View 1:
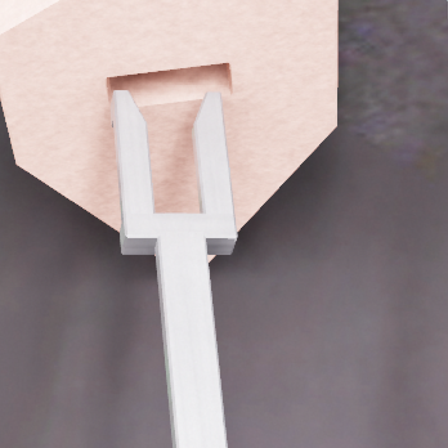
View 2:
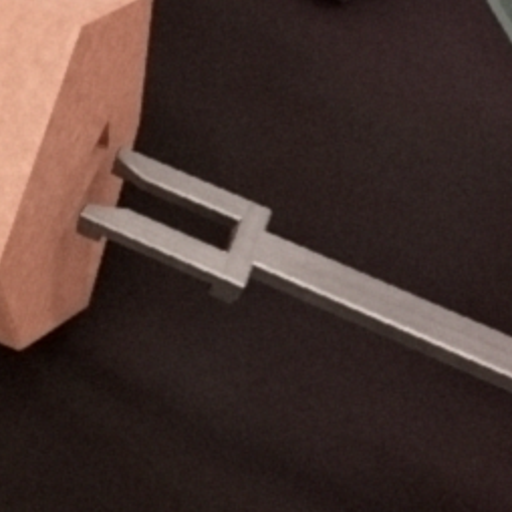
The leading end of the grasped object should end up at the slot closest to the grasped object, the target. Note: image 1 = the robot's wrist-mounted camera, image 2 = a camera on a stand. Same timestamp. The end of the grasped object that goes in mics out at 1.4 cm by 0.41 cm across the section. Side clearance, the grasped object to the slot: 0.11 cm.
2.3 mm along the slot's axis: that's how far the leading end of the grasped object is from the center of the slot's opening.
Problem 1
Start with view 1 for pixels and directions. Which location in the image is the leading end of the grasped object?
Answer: [165, 99]
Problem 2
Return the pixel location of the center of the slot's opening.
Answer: [169, 86]
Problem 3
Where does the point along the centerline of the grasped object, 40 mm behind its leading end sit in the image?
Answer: [192, 375]
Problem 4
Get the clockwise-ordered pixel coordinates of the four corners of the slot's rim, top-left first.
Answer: [104, 77], [230, 62], [233, 95], [109, 110]
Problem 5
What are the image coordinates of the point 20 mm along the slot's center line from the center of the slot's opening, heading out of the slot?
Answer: [183, 209]
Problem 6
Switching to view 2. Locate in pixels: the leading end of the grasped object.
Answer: [98, 187]
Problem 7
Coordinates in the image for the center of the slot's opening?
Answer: [84, 179]
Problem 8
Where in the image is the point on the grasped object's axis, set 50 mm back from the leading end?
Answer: [465, 347]
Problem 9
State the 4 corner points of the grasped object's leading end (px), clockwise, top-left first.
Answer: [120, 144], [114, 166], [74, 233], [78, 212]
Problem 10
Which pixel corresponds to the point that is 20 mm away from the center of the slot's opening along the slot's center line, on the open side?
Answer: [227, 232]
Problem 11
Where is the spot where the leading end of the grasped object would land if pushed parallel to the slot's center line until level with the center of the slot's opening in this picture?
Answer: [82, 182]
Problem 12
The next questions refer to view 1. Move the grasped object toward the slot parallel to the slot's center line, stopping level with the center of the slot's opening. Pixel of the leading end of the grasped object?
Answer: [164, 85]
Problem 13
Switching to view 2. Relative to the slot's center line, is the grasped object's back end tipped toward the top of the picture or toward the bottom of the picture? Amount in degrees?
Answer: down, 3°
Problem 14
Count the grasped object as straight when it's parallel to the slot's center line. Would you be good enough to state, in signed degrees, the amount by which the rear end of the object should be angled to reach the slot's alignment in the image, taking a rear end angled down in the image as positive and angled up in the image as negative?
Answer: -3°
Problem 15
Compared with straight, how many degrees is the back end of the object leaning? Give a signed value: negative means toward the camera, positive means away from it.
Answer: +4°
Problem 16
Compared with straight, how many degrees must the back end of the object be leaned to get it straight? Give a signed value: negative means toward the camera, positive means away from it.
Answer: -4°
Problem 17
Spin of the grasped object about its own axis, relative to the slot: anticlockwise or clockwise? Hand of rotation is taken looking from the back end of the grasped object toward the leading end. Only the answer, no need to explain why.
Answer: clockwise
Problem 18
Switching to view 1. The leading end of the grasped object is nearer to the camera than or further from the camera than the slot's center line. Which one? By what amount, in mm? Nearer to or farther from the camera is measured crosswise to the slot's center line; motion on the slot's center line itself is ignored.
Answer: 0 mm
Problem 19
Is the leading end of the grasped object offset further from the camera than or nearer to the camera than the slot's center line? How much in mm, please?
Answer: 0 mm
